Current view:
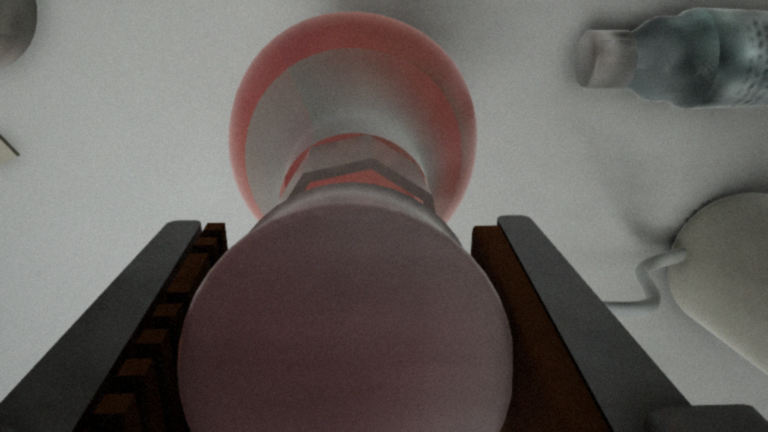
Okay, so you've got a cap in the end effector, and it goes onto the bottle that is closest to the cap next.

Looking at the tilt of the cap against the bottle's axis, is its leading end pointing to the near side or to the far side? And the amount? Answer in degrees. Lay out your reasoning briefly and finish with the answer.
If it were straight, the cap would be seen about 26° from end-on
It's seen about 14° from end-on
Its tail end leans 26 - 14 = 12° to the near side, so its leading end points to the far side
So: Far side, 12°

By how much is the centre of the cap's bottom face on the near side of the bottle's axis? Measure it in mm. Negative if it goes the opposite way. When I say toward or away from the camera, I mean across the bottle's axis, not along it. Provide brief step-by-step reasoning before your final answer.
Leading end at x=351, y=309, bottle at x=357, y=244
Gap along the axis ≈ 9.8 mm
Pushed straight on, it lands at x=351, y=278
Its miss has a component of 33.8 px to the far side
Scale that way ≈ 6.75 px/mm
Offset = 33.8 / 6.75 = 5.0 mm
So: -5.0

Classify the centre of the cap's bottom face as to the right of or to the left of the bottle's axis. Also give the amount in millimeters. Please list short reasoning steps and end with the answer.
Leading end at x=351, y=309, bottle at x=357, y=244
Gap along the axis ≈ 9.8 mm
Pushed straight on, it lands at x=351, y=278
Its miss has a component of 6.7 px left
Scale that way ≈ 7.25 px/mm
Offset = 6.7 / 7.25 = 0.9 mm
So: Left, 0.9 mm
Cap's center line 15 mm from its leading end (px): x=349, y=347
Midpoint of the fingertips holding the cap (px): x=351, y=277
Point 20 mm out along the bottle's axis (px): x=360, y=309
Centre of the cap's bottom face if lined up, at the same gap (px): x=358, y=272
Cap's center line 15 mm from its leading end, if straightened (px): x=353, y=377
